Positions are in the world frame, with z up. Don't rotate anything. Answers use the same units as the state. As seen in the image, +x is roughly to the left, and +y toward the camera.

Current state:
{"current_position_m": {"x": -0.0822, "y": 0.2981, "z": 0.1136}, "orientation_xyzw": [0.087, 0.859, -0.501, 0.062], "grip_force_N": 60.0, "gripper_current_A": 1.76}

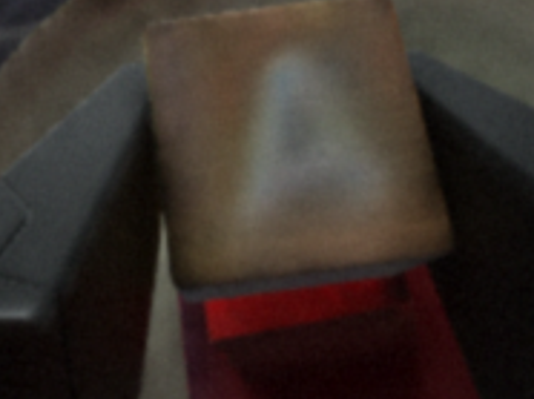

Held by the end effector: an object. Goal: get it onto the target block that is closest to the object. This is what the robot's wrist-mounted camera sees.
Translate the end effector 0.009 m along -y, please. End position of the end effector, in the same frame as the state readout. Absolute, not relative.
{"x": -0.0822, "y": 0.2891, "z": 0.1136}
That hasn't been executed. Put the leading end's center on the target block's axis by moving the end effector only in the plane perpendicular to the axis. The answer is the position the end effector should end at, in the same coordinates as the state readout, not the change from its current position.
{"x": -0.0821, "y": 0.2981, "z": 0.1136}
